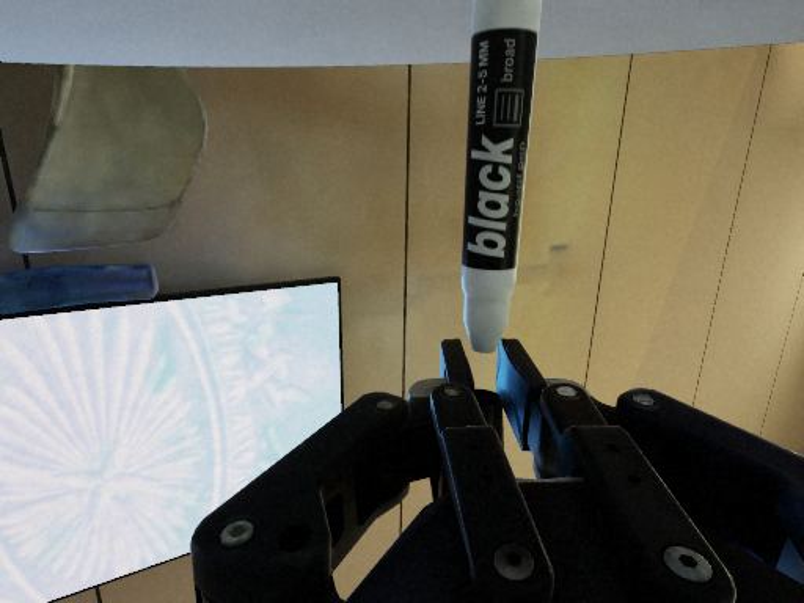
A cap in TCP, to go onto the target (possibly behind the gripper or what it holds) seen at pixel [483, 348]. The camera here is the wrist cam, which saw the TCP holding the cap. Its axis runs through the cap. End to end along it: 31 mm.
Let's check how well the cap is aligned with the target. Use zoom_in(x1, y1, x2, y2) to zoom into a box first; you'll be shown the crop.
zoom_in(400, 310, 560, 470)
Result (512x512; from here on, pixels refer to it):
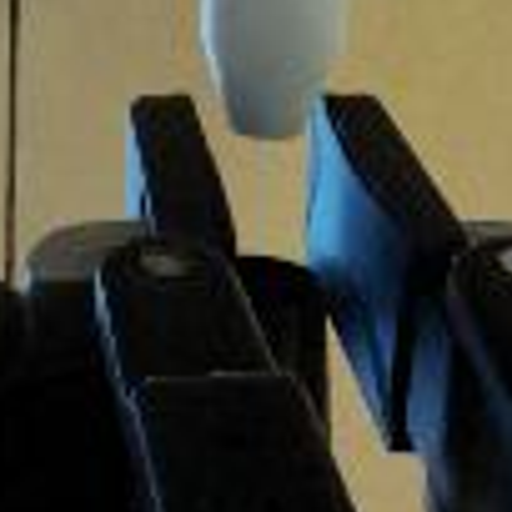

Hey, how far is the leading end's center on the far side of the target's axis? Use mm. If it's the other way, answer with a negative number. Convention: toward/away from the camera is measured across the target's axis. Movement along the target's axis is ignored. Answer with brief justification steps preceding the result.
Leading end at [255, 279], target at [266, 125]
Gap along the axis ≈ 19.1 mm
Pushed straight on, it lands at [266, 116]
Its miss has a component of 8.9 px away from the camera
Scale that way ≈ 3.53 px/mm
Offset = 8.9 / 3.53 = 2.5 mm
So: +2.5

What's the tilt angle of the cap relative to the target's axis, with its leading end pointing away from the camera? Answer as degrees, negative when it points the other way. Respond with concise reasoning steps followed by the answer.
Leading end at [255, 279]
10 mm back along its center line: [250, 364]
If it were straight, that would be at [249, 360]
The difference has a component of 4.4 px towards the camera
At about 4.73 px/mm, that's 4.4 / 4.73 = 0.9 mm
Its rear end leans asin(0.9 / 10) = 5° that way, so its leading end points away from the camera
So: +5
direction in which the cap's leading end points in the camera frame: [0.02, -0.98, -0.19]
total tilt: 5 degrees
